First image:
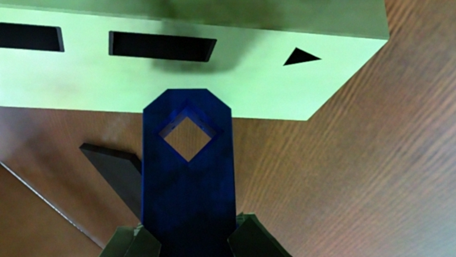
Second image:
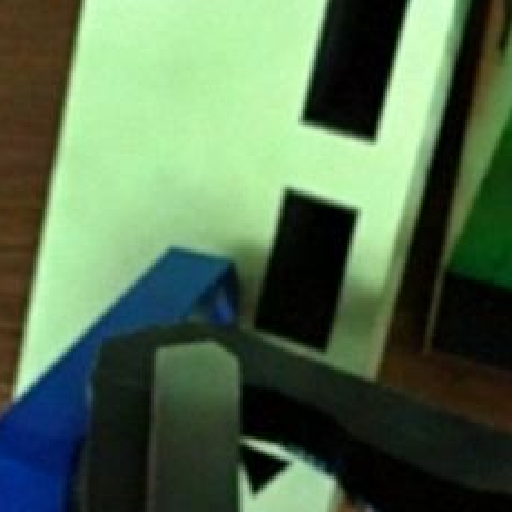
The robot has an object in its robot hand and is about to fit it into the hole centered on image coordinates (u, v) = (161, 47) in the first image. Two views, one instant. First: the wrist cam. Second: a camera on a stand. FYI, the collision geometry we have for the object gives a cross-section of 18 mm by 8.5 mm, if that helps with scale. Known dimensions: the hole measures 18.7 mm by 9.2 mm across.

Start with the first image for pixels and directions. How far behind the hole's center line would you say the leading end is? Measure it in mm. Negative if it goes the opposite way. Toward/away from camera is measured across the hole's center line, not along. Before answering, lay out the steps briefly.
The first image: leading end at [186, 95], hole at [161, 47]
The second image: leading end at [208, 306], hole at [305, 270]
Let g be the gap along the axis, d the offset away from the first image's camera, and s the offset to the right in the first image
s ≈ 5.1 mm
In the first image it looks 9.9 mm out along the axis: 0.88 g + 0.47 d - 0.01 s = 9.9
In the second image it looks -8.0 mm across the axis (right is positive): -0.92 d + 0.39 s = -8.0
Solving: g = 5.5 mm, d = 10.9 mm
Answer: 10.9
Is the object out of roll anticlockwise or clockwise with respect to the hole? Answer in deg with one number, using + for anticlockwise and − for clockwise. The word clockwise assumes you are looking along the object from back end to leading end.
8
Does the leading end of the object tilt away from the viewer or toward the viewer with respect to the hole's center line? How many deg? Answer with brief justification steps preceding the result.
Leading end at [186, 95]
30 mm back along its center line: [189, 238]
If it were straight, that would be at [188, 238]
The difference has a component of 0.5 px away from the viewer
At about 0.71 px/mm, that's 0.5 / 0.71 = 0.7 mm
Its back end leans asin(0.7 / 30) = 1° that way, so its leading end points toward the viewer
Answer: toward, 1°
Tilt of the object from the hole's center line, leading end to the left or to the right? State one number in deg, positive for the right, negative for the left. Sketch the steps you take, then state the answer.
Leading end at [186, 95]
30 mm back along its center line: [189, 238]
If it were straight, that would be at [188, 238]
The difference has a component of 1.5 px to the right
At about 5.15 px/mm, that's 1.5 / 5.15 = 0.3 mm
Its back end leans asin(0.3 / 30) = 1° that way, so its leading end points to the left
Answer: -1
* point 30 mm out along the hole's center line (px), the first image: [160, 198]
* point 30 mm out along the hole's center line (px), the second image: [244, 373]
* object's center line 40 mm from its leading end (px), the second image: [77, 468]
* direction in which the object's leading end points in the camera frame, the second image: [0.38, -0.14, 0.91]
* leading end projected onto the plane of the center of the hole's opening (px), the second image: [220, 290]
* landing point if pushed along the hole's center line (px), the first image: [186, 72]
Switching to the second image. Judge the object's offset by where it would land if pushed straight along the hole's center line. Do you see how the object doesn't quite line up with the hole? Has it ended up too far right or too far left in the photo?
It's ended up too far left.
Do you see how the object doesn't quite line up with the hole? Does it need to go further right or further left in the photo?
It needs to go further right.
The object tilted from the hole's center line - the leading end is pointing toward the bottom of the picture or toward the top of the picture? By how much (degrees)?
0°
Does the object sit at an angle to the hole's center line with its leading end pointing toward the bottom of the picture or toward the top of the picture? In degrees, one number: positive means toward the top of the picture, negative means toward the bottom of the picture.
0
